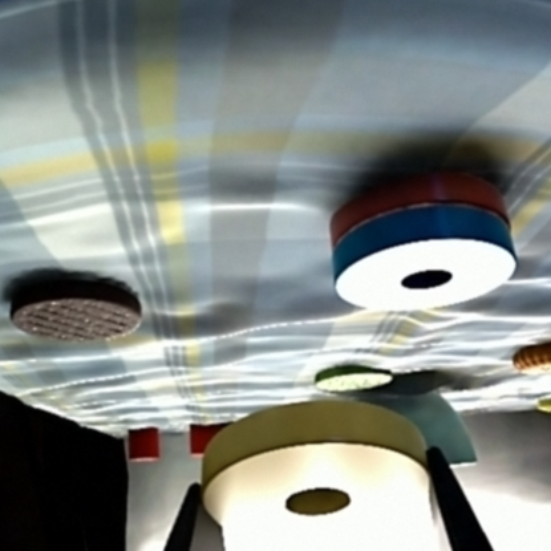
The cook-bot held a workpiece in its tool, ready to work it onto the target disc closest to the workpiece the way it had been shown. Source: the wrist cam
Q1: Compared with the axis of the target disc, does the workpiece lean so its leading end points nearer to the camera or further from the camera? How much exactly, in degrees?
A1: further, 26.4 deg

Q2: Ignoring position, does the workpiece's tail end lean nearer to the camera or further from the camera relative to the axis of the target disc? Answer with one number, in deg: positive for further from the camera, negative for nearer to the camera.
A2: -26.4

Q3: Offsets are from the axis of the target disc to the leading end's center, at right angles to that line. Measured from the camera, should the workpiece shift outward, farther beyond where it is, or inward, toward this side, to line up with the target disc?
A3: Outward

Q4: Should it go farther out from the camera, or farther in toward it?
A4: Farther out from the camera, 15 mm.

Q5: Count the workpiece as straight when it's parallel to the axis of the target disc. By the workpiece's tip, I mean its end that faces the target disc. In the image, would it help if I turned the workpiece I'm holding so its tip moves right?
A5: Yes

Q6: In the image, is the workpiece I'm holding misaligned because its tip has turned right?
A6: No
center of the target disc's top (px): [426, 280]
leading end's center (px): [314, 464]
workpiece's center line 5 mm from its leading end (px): [316, 486]
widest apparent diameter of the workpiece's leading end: 223 px
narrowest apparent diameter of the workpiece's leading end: 111 px
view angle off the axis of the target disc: 69.0 deg
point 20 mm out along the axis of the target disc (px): [438, 360]
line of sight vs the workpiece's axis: 61.0 deg
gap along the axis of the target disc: 0.042 m
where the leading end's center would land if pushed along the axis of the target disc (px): [298, 270]
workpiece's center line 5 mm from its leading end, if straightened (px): [316, 488]
